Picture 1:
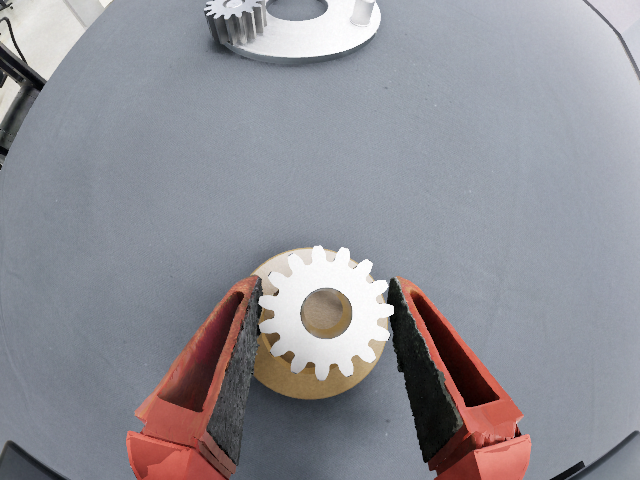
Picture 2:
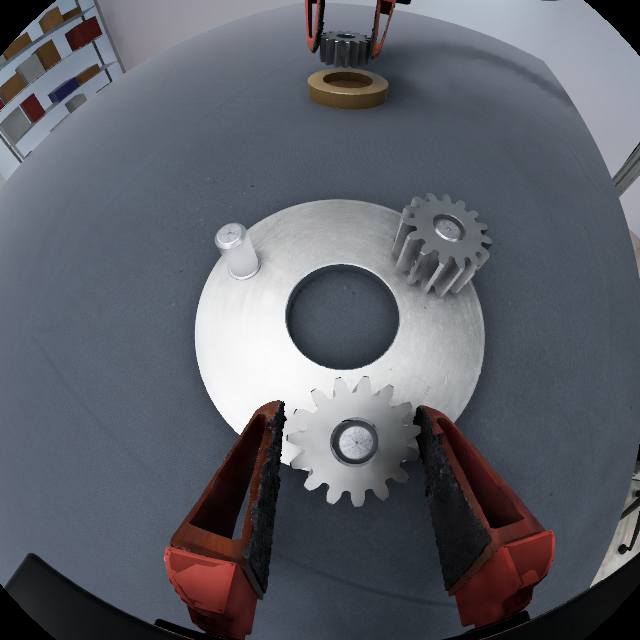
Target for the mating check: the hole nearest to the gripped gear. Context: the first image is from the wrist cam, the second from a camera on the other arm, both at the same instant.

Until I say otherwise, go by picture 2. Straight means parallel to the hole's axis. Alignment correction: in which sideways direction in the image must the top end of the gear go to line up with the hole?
Left

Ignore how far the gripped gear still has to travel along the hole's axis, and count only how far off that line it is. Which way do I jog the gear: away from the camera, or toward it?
away

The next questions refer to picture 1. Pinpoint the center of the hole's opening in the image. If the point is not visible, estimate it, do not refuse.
(311,326)

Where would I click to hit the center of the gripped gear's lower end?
(323,309)

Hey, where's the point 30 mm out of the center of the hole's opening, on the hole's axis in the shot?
(314,339)

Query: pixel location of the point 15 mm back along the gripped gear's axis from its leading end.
(325,311)

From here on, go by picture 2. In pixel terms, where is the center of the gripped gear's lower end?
(343,60)

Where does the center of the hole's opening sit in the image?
(348,79)

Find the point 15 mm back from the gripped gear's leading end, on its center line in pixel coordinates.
(345,46)

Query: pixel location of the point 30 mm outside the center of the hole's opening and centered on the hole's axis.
(349,52)

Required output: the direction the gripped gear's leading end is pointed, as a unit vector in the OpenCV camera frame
[-0.01, 0.30, 0.95]

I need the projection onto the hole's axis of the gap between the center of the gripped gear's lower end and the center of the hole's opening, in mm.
24

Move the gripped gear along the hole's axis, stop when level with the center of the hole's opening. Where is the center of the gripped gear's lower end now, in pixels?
(343,82)

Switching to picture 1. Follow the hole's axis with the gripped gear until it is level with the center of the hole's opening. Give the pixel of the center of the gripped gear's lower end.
(318,304)

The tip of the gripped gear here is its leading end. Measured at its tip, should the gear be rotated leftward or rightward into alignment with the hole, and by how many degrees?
Leftward, 3°

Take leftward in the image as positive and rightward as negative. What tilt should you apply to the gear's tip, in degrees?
3°
